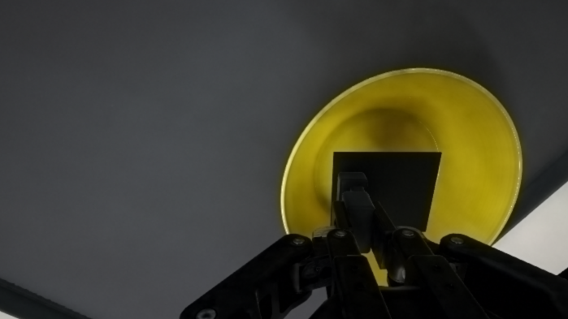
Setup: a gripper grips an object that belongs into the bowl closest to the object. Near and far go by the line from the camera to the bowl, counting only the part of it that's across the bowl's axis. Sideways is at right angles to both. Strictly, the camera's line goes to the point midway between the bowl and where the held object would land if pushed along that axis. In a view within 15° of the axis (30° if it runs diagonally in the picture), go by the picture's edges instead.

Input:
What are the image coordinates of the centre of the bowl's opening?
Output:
(402, 200)
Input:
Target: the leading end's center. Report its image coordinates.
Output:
(381, 193)
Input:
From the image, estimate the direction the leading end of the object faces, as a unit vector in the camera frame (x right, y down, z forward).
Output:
[0.01, -0.42, 0.91]
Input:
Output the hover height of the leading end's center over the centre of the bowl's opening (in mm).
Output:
3.9 mm
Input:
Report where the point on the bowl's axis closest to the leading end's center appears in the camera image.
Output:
(404, 203)
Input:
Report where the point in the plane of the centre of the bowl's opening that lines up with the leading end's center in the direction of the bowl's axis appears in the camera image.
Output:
(380, 191)
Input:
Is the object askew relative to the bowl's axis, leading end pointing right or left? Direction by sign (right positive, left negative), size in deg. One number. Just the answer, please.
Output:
4
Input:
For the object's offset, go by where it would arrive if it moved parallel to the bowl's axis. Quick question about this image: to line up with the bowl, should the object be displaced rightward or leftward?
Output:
It should be displaced rightward.
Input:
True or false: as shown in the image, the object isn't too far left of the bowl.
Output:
False
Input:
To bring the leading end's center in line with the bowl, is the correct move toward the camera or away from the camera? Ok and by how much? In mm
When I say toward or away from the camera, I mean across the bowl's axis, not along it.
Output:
away, 17.7 mm
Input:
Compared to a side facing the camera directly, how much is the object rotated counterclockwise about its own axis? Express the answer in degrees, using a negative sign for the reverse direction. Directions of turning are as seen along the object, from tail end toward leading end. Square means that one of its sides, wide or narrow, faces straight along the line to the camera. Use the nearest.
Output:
-33
